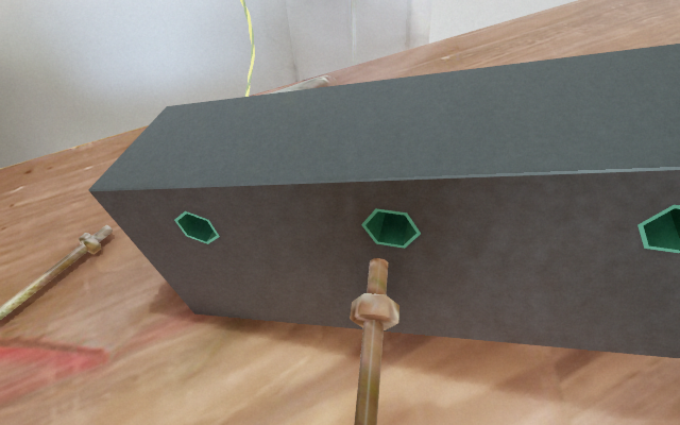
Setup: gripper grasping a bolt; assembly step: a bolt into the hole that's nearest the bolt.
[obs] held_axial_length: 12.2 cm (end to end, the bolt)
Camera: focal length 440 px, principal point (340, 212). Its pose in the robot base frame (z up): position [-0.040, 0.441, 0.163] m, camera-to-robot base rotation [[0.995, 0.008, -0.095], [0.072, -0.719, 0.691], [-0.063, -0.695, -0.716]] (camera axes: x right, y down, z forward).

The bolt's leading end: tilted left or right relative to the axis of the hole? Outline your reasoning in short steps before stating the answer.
Leading end at (378, 262)
30 mm back along its center line: (367, 395)
If it were straight, that would be at (349, 384)
The difference has a component of 21.4 px right
At about 5.12 px/mm, that's 21.4 / 5.12 = 4.2 mm
Its rear end leans asin(4.2 / 30) = 8° that way, so its leading end points left
So: Left

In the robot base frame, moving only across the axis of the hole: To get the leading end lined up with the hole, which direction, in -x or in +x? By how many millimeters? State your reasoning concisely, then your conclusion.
Move right ≈ 0.9 mm, along [0.97, -0.18, -0.14]
Move away from the camera ≈ 4.8 mm, along [-0.14, 0.03, -0.99]
x: 0.9 × 0.97 + 4.8 × -0.14 = 0.2 mm
So: +x, 0.2 mm

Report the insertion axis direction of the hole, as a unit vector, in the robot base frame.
[0.18, 0.98, 0.00]

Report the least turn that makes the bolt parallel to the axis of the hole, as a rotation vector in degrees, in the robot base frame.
[-10, 2, -7]

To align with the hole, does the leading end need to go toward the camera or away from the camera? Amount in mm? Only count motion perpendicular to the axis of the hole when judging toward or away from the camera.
Away, 4.8 mm

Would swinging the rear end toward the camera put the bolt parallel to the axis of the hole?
Yes

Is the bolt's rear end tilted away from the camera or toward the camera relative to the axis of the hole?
Away

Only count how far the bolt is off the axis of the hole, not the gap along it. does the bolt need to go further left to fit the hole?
no

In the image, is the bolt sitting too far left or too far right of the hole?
Left

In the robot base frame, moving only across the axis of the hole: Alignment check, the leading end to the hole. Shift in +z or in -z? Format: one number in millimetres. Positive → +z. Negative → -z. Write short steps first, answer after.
Move right ≈ 0.9 mm, along [0.97, -0.18, -0.14]
Move away from the camera ≈ 4.8 mm, along [-0.14, 0.03, -0.99]
z: 0.9 × -0.14 + 4.8 × -0.99 = -4.9 mm
So: -4.9

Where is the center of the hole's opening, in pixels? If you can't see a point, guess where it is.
(390, 229)

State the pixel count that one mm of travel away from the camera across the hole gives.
2.4

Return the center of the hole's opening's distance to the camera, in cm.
12.0 cm

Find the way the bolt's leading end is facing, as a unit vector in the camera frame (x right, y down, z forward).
[0.12, -0.83, 0.55]

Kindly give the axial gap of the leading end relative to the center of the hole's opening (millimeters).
15.5 mm

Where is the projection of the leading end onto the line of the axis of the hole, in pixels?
(379, 275)

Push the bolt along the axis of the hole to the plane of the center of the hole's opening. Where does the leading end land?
(390, 216)
